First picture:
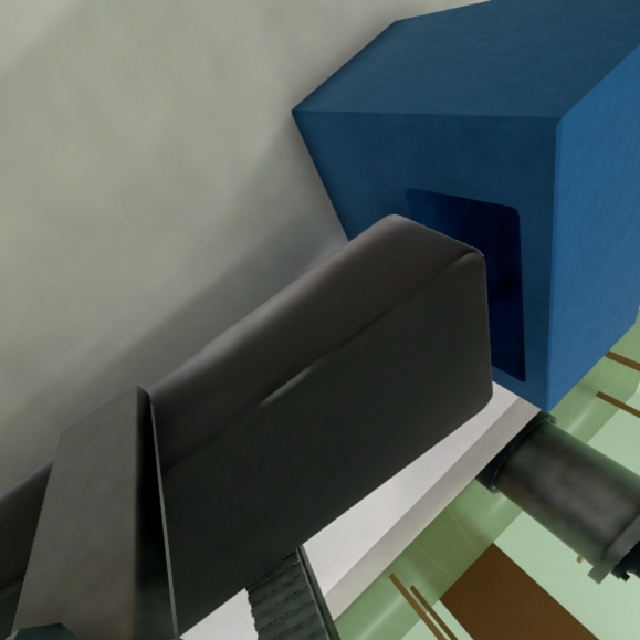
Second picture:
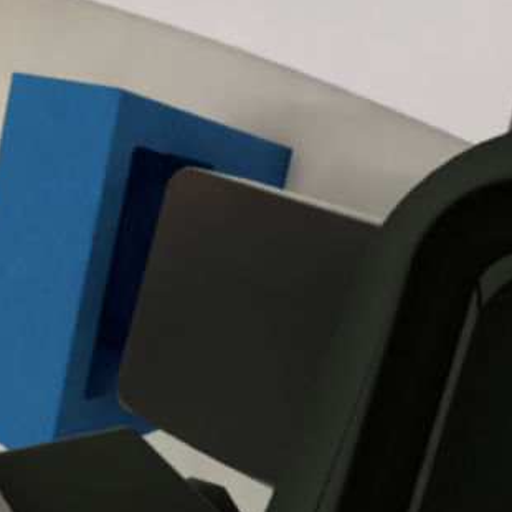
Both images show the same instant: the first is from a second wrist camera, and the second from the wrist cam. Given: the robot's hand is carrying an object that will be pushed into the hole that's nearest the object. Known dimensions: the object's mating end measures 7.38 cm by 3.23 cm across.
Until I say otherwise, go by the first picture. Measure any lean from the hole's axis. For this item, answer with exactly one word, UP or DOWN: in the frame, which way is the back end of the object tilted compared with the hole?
UP
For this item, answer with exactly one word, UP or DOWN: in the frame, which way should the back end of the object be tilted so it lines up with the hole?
DOWN
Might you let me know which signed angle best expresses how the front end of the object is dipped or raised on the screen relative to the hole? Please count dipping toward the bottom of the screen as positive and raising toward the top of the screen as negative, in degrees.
+8°
